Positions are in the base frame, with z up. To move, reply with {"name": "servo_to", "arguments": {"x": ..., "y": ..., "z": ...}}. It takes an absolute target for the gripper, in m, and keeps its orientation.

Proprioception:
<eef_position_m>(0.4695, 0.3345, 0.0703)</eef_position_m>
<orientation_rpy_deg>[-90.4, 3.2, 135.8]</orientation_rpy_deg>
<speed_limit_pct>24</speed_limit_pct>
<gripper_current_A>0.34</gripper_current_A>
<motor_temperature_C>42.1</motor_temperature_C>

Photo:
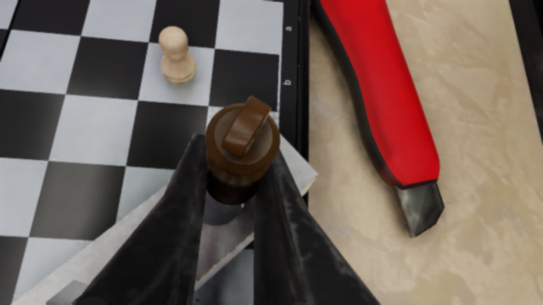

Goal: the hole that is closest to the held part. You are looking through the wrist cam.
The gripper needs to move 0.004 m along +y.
{"name": "servo_to", "arguments": {"x": 0.4695, "y": 0.3385, "z": 0.0703}}
